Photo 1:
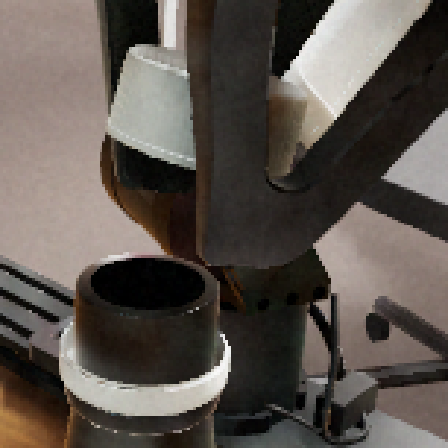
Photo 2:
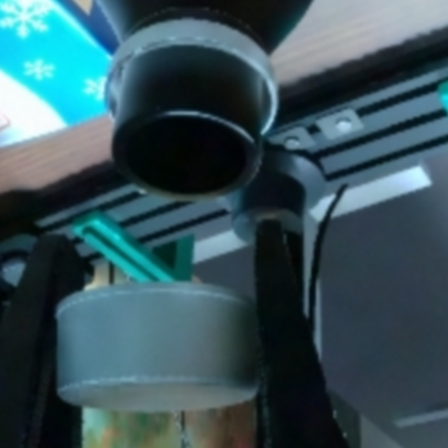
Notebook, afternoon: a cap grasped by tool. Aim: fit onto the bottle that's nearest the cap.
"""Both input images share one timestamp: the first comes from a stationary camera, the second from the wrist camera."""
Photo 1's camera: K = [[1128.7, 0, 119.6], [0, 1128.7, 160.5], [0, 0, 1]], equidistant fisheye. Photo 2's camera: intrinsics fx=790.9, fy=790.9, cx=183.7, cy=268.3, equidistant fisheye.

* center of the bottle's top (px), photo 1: (147, 282)
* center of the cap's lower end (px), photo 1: (198, 150)
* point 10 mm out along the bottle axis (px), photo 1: (149, 229)
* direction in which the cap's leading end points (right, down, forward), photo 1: [-0.24, 0.94, 0.22]
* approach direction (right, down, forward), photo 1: [-0.03, 0.93, 0.36]
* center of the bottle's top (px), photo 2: (185, 157)
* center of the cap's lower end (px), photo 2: (156, 310)
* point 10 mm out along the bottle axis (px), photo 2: (181, 207)
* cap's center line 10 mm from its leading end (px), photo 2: (157, 374)
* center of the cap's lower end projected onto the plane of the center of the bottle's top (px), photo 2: (168, 182)
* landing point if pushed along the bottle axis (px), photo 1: (189, 287)
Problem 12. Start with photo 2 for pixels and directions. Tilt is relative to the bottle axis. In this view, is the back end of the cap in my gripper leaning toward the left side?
No
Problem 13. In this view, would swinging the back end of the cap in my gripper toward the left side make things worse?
No
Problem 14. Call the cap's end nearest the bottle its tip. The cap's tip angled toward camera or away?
toward
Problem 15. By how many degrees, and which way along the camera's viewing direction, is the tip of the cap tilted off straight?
13° toward the camera
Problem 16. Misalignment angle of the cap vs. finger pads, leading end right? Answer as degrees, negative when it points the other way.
-1
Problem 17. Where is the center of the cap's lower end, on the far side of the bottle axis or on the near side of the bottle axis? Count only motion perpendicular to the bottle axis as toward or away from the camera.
far side
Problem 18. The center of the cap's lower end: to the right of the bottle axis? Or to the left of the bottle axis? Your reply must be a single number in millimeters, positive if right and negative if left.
-2.5
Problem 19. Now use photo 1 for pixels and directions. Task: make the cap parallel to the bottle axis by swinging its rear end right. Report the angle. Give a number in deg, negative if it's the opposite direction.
-12
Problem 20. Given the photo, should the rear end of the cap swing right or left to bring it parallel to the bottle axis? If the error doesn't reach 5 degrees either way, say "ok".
left
